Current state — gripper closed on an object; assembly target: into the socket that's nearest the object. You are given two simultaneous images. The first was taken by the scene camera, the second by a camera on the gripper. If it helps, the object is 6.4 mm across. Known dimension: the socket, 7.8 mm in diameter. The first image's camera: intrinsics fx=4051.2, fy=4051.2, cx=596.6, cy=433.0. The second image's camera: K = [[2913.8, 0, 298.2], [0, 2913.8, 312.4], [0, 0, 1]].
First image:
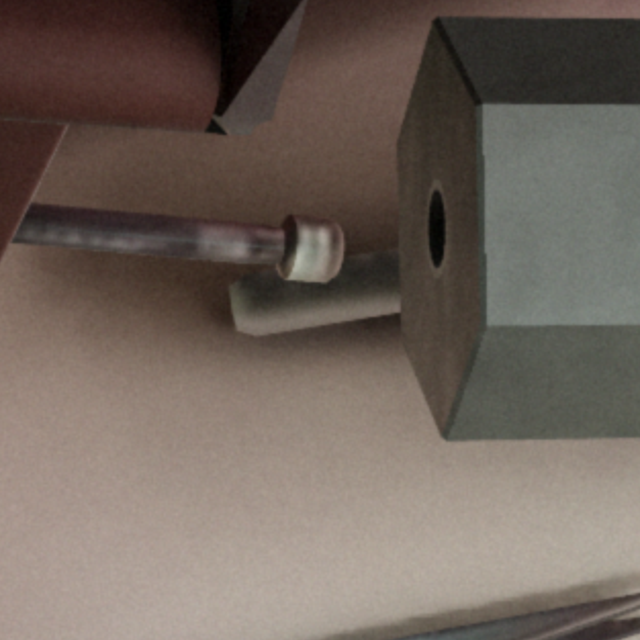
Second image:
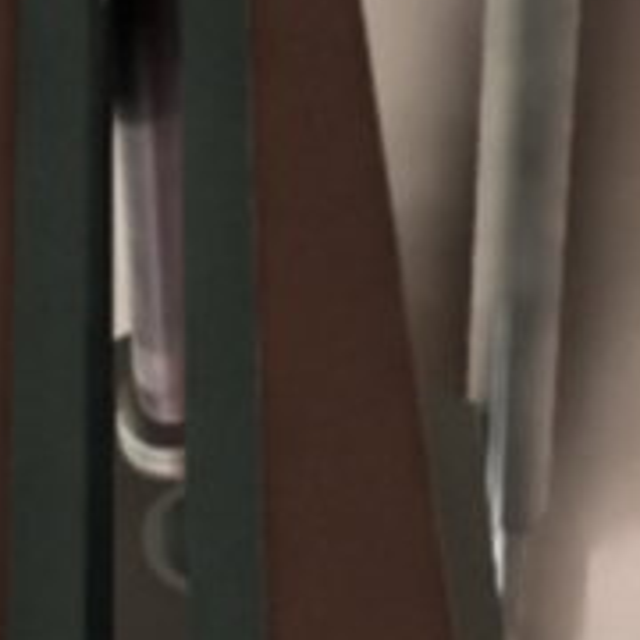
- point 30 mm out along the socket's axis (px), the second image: (207, 233)
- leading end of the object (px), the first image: (335, 250)
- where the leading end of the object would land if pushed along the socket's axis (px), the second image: (176, 537)
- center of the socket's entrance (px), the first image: (436, 228)
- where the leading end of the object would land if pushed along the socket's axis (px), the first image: (440, 250)
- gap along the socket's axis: 10.5 mm
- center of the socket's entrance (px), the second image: (216, 535)
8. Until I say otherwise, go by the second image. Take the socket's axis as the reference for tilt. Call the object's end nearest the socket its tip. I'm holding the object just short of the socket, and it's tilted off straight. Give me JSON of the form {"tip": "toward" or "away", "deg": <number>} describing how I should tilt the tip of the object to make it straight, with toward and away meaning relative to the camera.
{"tip": "toward", "deg": 9}
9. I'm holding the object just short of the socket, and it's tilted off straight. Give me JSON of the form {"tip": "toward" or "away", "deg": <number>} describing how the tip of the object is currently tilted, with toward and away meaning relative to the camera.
{"tip": "away", "deg": 9}
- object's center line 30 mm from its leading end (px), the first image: (36, 224)
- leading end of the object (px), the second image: (171, 440)
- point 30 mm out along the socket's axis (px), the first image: (133, 229)
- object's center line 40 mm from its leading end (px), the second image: (150, 74)
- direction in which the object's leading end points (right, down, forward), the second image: [-0.01, 0.50, 0.86]
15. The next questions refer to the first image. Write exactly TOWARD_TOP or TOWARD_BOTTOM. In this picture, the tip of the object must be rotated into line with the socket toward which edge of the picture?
TOWARD_TOP
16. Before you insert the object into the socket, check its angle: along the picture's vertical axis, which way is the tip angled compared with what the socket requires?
Down
